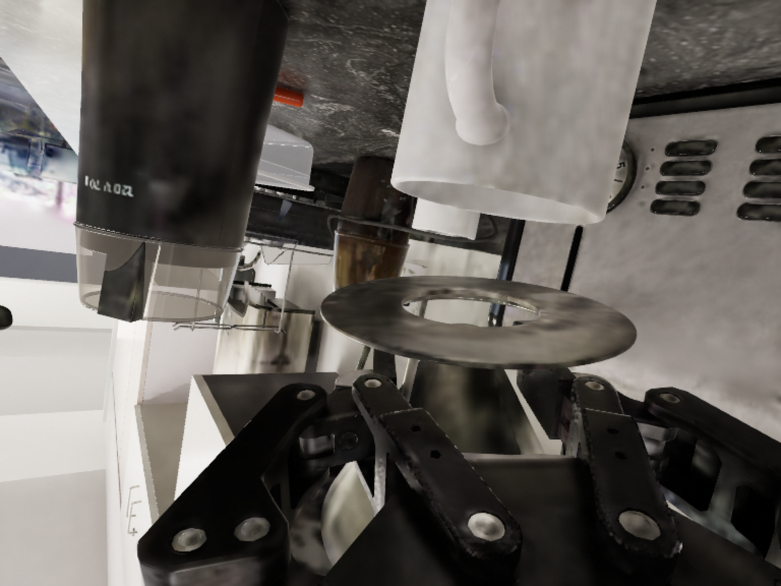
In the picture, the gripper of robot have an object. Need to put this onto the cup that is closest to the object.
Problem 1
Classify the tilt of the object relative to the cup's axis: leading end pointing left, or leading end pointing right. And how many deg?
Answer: left, 8°
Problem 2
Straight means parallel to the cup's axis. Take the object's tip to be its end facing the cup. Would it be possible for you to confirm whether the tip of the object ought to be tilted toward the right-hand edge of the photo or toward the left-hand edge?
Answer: It ought to be tilted toward the right-hand edge.
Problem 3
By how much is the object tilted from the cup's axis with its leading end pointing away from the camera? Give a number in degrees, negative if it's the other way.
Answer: -9
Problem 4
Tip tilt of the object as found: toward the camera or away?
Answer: As found, the tip is tilted 9° toward the camera.
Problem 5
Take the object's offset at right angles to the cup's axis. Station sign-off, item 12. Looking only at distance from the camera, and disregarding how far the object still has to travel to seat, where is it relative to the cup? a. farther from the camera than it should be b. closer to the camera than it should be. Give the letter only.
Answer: b
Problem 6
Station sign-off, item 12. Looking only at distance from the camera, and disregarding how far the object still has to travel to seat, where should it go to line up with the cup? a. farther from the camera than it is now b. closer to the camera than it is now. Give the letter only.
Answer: a
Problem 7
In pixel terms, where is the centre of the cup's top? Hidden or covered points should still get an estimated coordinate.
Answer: (491, 204)
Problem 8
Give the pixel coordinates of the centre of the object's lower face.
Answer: (469, 304)
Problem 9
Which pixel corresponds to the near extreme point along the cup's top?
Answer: (495, 187)
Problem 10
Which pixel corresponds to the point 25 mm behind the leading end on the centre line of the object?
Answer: (464, 372)
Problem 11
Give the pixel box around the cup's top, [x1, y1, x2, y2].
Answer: [390, 179, 604, 224]
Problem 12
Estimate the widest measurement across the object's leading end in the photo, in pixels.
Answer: 318 px
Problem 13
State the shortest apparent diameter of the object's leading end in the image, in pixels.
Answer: 85 px
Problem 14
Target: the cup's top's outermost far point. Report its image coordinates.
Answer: (489, 214)
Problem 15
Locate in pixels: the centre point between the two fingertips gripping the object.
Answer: (454, 354)
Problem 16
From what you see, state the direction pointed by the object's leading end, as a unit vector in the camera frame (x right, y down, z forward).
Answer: [0.03, -0.97, -0.24]
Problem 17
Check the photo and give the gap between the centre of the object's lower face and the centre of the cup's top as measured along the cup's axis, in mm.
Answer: 36.9 mm
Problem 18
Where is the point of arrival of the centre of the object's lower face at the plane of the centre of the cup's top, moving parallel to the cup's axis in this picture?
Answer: (492, 196)
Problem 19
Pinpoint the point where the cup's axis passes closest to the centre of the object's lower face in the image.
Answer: (471, 299)
